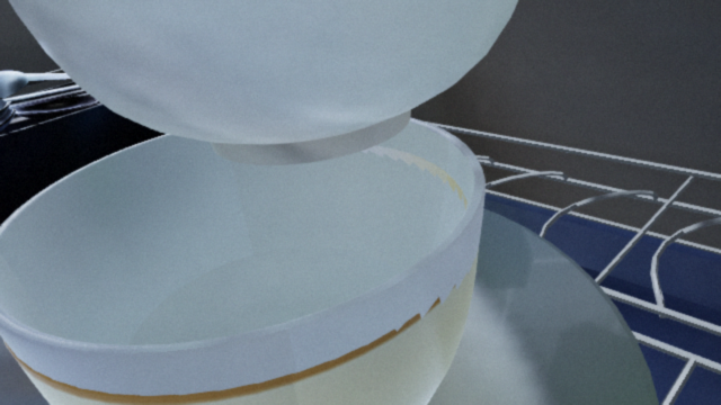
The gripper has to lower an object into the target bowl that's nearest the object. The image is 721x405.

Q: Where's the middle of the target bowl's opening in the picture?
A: (243, 190)
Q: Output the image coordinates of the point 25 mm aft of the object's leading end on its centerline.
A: (293, 21)
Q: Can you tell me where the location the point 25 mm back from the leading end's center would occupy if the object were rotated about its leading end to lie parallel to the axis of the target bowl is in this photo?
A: (293, 21)
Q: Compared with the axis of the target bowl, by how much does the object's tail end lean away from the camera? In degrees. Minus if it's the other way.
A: 0
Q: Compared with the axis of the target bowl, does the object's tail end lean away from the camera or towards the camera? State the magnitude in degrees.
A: 0°
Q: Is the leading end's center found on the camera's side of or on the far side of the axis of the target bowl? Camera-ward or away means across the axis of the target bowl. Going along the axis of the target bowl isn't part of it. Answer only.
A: Far side
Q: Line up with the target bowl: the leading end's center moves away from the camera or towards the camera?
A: Towards
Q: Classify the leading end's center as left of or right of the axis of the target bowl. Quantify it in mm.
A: Right, 19.4 mm
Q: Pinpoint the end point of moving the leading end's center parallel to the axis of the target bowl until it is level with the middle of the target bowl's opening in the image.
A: (318, 163)
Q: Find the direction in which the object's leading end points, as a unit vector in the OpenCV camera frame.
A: [0.12, 0.89, 0.45]
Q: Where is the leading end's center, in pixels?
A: (311, 125)
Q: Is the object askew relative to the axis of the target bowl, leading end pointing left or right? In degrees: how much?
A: 0°
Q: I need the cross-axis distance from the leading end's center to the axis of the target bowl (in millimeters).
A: 20.6 mm
